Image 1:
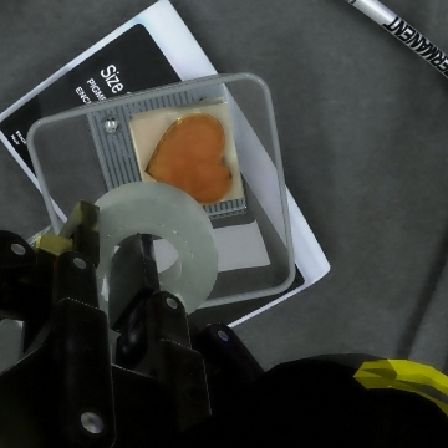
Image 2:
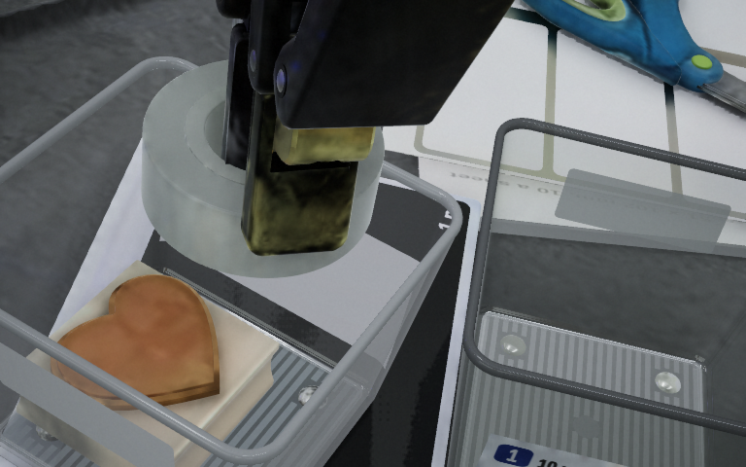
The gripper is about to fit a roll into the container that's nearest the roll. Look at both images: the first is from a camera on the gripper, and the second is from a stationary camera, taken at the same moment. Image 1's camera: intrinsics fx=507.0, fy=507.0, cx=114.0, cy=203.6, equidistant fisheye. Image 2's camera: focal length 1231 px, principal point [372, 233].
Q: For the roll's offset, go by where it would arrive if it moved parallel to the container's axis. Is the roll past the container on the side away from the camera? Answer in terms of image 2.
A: Yes
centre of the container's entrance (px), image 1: [167, 212]
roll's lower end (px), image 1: [147, 244]
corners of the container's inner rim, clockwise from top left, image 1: [25, 128], [261, 74], [292, 287], [89, 322]
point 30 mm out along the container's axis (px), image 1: [167, 244]
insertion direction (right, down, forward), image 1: [0.10, -0.38, 0.92]
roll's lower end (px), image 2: [258, 193]
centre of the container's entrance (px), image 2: [202, 226]
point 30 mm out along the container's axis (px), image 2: [210, 131]
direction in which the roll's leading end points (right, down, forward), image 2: [-0.15, 0.70, 0.70]
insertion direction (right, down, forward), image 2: [-0.16, 0.70, 0.70]
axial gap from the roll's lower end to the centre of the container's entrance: 11.6 mm
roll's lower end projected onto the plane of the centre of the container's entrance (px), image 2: [254, 228]
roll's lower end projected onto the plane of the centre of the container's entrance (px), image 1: [148, 232]
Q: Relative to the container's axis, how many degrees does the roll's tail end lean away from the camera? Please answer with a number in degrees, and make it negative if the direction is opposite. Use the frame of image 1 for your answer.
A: -1
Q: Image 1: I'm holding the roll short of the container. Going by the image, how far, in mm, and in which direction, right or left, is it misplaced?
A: 7.5 mm, left
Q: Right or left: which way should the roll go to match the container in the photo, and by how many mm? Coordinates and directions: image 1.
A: Right, 7.5 mm
